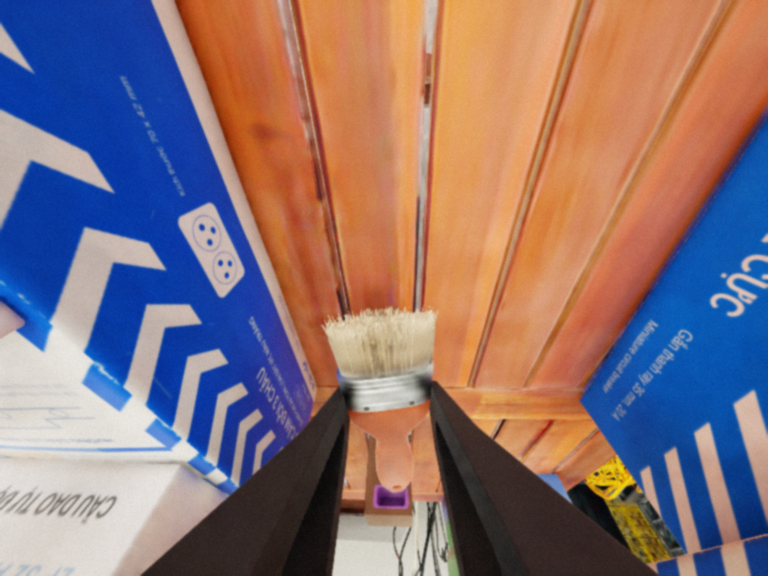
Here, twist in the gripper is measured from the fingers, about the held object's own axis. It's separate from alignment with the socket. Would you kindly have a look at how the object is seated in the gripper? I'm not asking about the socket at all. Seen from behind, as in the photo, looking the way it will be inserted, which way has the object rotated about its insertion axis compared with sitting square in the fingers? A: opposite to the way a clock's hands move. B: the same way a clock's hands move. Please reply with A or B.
A
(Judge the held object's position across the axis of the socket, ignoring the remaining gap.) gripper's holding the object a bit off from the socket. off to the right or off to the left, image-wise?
to the right
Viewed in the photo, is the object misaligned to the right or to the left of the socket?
Right
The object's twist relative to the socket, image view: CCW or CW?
CCW
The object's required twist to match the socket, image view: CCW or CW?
CW
